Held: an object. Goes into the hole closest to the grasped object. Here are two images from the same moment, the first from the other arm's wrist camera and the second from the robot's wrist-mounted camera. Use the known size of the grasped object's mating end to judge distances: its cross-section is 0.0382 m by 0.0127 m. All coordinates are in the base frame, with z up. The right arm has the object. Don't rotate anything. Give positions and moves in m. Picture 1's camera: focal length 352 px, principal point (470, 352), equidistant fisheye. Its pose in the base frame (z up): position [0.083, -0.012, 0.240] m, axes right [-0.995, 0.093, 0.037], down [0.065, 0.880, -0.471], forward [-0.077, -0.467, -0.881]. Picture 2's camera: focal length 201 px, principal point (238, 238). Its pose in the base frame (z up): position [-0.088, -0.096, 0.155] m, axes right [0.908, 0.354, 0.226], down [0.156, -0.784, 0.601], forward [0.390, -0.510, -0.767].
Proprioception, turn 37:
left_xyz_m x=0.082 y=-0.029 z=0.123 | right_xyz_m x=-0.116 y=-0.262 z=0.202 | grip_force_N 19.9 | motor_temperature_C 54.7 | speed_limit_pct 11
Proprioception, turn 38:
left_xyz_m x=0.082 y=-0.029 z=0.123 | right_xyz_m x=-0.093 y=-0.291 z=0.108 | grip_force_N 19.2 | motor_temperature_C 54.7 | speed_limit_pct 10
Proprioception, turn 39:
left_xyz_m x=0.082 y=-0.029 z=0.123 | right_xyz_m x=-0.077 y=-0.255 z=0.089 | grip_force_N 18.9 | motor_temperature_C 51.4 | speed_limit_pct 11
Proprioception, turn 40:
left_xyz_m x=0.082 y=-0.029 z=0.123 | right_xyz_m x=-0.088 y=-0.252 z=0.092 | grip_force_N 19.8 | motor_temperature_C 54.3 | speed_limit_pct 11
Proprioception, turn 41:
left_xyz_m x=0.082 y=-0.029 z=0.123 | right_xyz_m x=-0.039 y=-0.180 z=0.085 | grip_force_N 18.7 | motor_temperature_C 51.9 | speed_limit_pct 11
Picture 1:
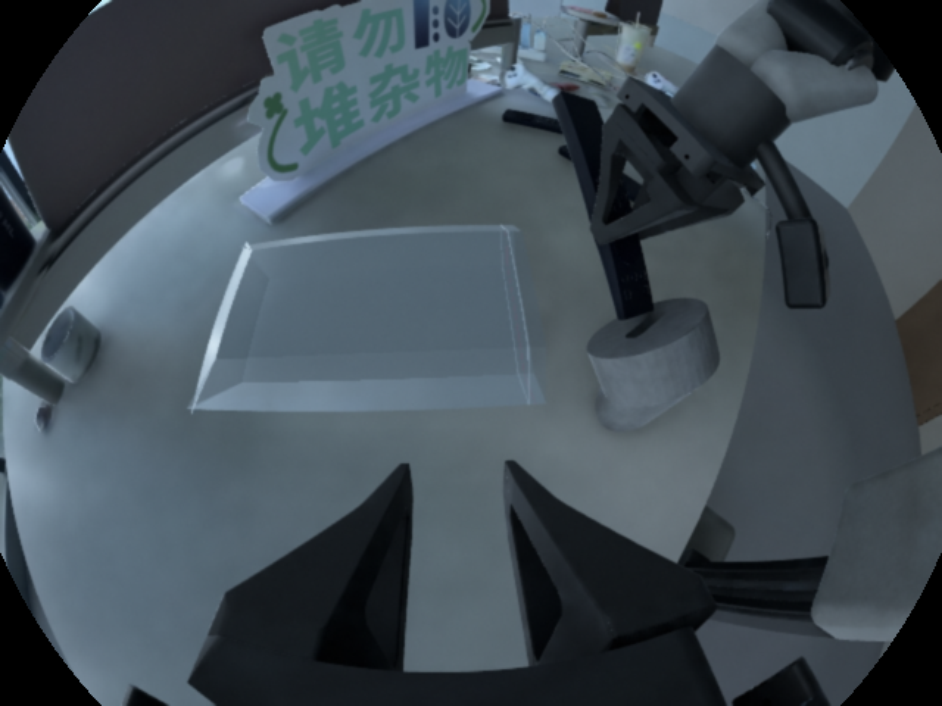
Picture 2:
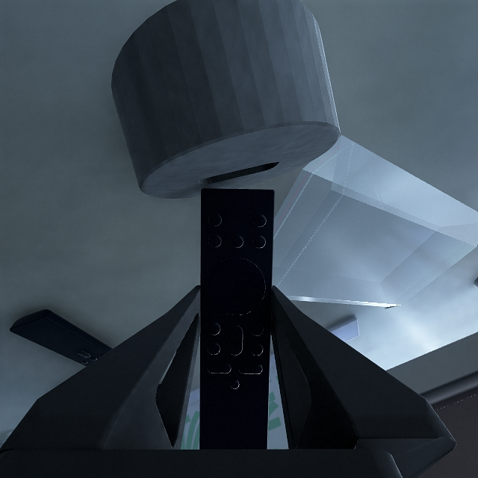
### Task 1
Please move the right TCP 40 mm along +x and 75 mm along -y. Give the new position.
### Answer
x=0.001 y=-0.255 z=0.085
